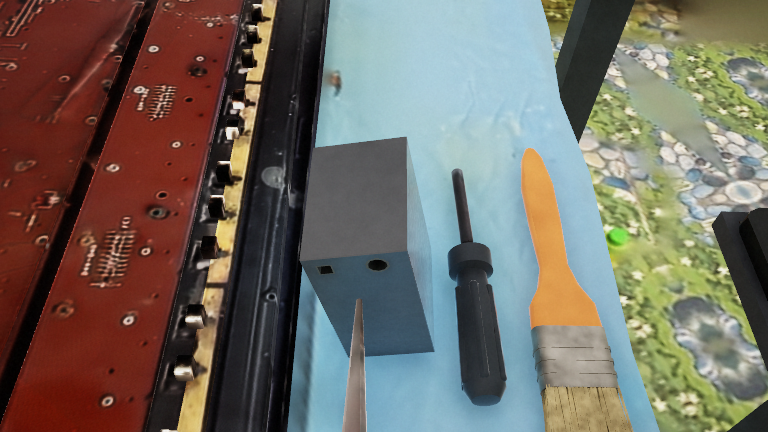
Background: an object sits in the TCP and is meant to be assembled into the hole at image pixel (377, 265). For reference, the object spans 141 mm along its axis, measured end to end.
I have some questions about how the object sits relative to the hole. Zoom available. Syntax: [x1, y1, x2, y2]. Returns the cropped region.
[250, 240, 430, 420]
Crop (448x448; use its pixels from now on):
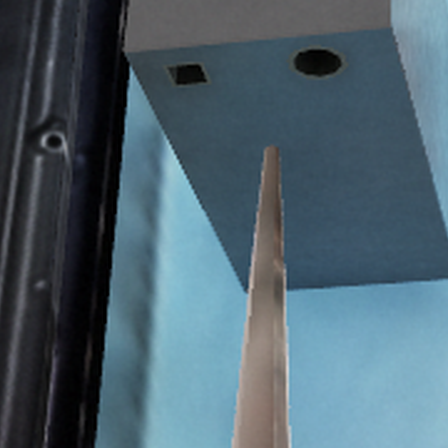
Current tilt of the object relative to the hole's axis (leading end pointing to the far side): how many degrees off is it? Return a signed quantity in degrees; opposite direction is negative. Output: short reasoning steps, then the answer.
If it were straight, the object would be seen about 59° from end-on
It's seen about 47° from end-on
Its back end leans 59 - 47 = 12° to the near side, so its leading end points to the far side
So: 12
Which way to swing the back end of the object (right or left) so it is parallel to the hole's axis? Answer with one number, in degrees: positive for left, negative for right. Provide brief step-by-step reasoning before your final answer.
Leading end at (272, 150)
30 mm back along its center line: (265, 327)
If it were straight, that would be at (262, 353)
The difference has a component of 2.6 px right
At about 7.95 px/mm, that's 2.6 / 7.95 = 0.3 mm
Its back end leans asin(0.3 / 30) = 1° that way, so its leading end points left
So: 1
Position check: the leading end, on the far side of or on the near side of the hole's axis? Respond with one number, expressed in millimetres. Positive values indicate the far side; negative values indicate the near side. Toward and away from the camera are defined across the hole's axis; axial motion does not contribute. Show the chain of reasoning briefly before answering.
Leading end at (272, 150), hole at (317, 62)
Gap along the axis ≈ 12.5 mm
Pushed straight in, it lands at (275, 75)
Its miss has a component of 13.8 px to the far side
Scale that way ≈ 3.93 px/mm
Offset = 13.8 / 3.93 = 3.5 mm
So: 3.5
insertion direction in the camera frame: [0.02, -0.78, 0.62]
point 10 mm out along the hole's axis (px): (315, 122)
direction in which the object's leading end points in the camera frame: [0.00, -0.63, 0.77]
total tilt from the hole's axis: 12°
